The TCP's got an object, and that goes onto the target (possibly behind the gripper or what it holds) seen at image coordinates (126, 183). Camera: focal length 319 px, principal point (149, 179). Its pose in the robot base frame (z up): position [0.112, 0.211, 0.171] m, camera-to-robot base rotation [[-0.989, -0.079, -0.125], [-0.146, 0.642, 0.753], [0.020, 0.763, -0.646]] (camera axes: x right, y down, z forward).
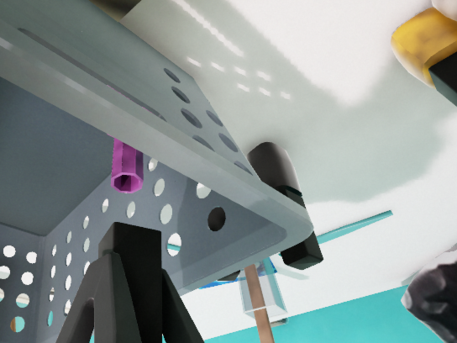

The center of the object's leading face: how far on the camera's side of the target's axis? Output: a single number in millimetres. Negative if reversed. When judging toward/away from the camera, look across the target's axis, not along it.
-0.1
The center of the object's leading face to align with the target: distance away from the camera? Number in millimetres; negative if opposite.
-0.1
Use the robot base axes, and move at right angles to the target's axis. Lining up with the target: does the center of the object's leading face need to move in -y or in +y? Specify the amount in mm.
0.1 mm +y
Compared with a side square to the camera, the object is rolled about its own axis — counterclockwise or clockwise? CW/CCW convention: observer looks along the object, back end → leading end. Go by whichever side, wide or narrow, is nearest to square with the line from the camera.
Clockwise
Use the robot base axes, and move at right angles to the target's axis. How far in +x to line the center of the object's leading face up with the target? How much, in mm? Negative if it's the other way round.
1.7
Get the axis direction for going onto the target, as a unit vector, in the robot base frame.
[0.00, 0.00, -1.00]
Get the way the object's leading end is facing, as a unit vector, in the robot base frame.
[0.02, 0.00, -1.00]
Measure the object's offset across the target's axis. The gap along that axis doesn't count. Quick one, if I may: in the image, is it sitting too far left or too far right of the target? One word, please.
right
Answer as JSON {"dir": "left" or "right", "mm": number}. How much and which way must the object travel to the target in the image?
{"dir": "left", "mm": 1.7}
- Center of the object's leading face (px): (129, 238)
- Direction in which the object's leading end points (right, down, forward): [-0.04, -0.76, 0.64]
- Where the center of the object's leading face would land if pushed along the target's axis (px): (130, 183)
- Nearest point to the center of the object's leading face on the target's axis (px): (124, 238)
